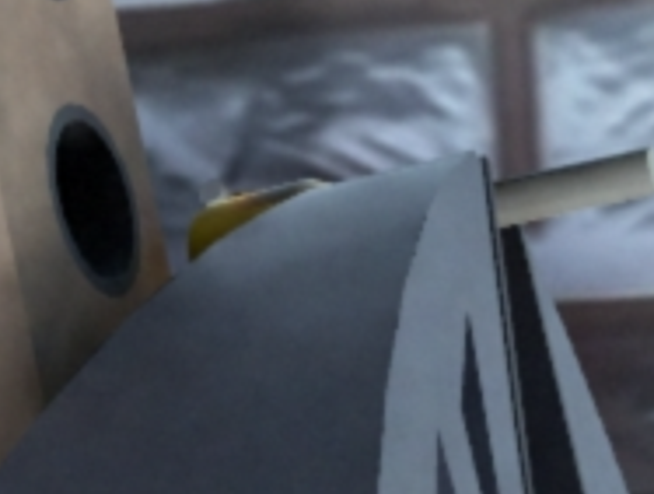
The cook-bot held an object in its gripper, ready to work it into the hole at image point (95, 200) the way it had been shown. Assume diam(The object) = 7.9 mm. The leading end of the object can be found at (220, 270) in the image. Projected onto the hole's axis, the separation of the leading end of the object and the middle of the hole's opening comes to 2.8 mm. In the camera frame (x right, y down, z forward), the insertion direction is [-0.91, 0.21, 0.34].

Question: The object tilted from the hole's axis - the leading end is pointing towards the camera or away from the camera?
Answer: Away
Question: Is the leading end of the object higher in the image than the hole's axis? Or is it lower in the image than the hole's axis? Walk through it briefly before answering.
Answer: Leading end at (220, 270), hole at (95, 200)
Gap along the axis ≈ 2.8 mm
Pushed straight in, it lands at (178, 280)
Its miss has a component of 98.1 px down in the image
Scale that way ≈ 17.1 px/mm
Offset = 98.1 / 17.1 = 5.7 mm
So: Lower
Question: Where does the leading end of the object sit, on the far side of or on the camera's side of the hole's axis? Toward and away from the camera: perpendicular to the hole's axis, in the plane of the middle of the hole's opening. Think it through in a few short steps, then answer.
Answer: Leading end at (220, 270), hole at (95, 200)
Gap along the axis ≈ 2.8 mm
Pushed straight in, it lands at (178, 280)
Its miss has a component of 60.4 px away from the camera
Scale that way ≈ 6.73 px/mm
Offset = 60.4 / 6.73 = 9.0 mm
So: Far side
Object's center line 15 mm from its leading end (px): (446, 214)
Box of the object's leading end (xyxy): [185, 206, 253, 334]
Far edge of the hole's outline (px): (128, 193)
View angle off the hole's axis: 66°
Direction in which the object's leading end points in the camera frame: [-0.87, 0.20, 0.45]
